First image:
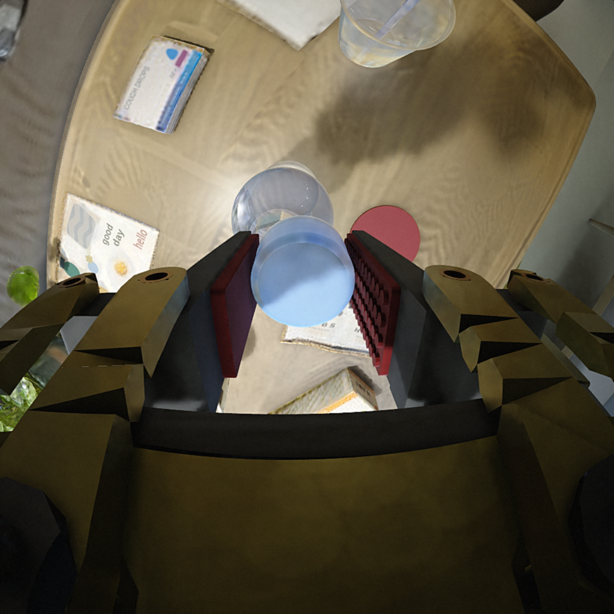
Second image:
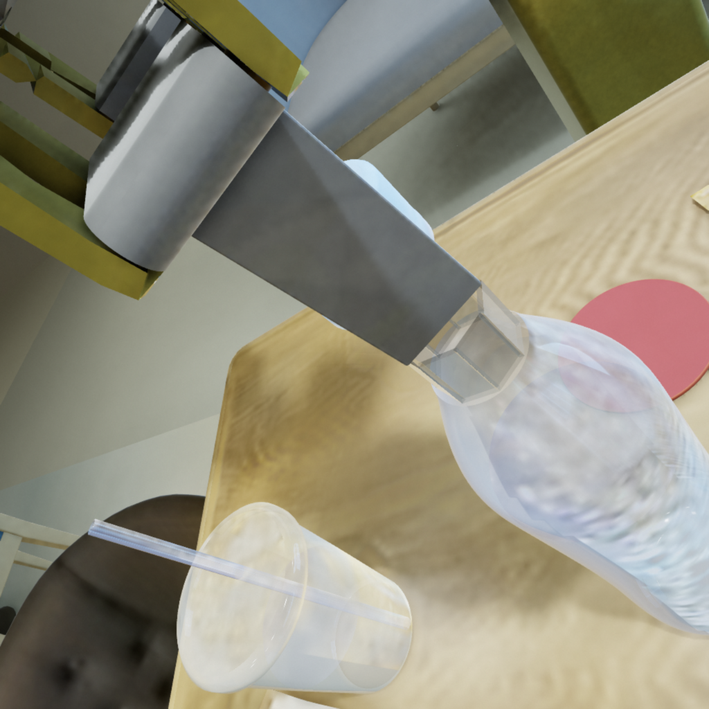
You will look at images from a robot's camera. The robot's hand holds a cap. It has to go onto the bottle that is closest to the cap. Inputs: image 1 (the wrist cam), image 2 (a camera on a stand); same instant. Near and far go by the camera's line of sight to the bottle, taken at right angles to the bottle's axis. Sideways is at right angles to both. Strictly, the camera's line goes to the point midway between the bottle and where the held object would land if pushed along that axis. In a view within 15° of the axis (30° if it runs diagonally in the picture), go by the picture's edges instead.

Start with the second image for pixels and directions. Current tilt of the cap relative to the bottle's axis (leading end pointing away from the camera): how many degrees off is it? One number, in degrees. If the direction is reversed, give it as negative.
0.4
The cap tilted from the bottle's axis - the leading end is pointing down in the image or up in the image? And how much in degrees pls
0.9° down
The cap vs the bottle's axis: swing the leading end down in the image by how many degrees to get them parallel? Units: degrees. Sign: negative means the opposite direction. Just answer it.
-0.9
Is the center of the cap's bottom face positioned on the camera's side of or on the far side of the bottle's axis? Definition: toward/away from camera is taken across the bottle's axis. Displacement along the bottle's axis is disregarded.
far side
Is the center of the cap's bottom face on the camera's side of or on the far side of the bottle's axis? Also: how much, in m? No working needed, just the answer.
0.0097 m to the far side
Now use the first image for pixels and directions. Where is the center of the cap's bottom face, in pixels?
[301, 258]
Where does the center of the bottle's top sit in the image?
[277, 251]
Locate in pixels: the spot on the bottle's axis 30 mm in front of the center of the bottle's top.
[272, 282]
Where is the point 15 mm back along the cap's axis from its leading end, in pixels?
[302, 275]
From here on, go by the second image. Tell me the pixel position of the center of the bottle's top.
[436, 317]
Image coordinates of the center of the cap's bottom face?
[379, 274]
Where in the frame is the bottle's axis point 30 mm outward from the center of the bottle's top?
[353, 241]
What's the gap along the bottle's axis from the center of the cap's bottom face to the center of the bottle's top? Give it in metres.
0.0136 m
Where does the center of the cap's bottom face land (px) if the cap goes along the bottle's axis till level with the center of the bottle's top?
[413, 305]
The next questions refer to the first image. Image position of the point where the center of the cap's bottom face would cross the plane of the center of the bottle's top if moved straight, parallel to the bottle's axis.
[301, 246]
